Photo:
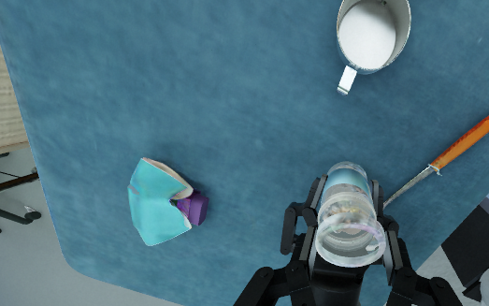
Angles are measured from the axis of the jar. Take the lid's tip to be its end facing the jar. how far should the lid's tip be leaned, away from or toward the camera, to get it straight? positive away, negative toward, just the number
+10°

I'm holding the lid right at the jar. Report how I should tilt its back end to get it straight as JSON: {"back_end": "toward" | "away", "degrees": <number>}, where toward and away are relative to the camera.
{"back_end": "toward", "degrees": 10}

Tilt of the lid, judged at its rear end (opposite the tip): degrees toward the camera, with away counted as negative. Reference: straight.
-10°

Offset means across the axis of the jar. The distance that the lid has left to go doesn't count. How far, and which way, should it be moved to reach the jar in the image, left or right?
2.2 mm left

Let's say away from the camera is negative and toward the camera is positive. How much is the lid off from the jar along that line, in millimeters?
+2.8 mm

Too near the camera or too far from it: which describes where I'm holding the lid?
Too near the camera.

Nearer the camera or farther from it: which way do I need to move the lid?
Farther from it.
